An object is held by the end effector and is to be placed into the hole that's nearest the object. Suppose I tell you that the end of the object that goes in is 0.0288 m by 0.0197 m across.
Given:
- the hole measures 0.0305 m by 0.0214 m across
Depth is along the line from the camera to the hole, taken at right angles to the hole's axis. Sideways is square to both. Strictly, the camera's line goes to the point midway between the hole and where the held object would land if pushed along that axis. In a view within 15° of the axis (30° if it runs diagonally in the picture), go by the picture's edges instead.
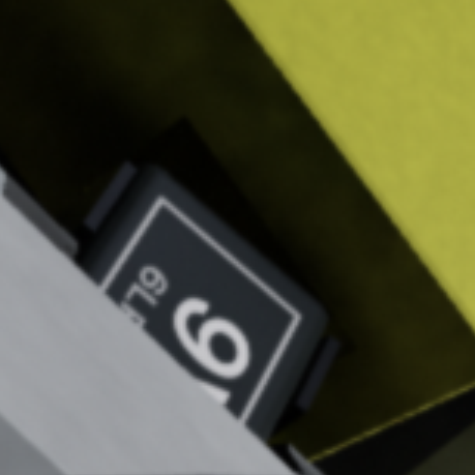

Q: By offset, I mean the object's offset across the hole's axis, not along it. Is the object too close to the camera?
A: Yes.

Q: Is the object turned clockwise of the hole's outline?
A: No.

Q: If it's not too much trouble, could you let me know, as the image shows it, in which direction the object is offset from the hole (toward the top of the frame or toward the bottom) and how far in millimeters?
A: Toward the top of the frame, 1.1 mm

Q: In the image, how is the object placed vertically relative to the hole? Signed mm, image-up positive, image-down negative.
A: +1.1 mm

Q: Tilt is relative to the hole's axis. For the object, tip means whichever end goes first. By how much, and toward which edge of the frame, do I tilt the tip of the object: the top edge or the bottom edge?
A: 13° toward the bottom edge

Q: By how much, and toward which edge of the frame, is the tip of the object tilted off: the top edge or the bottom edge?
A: 13° toward the top edge

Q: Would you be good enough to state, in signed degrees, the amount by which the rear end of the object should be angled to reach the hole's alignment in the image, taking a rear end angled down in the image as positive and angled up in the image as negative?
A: -13°
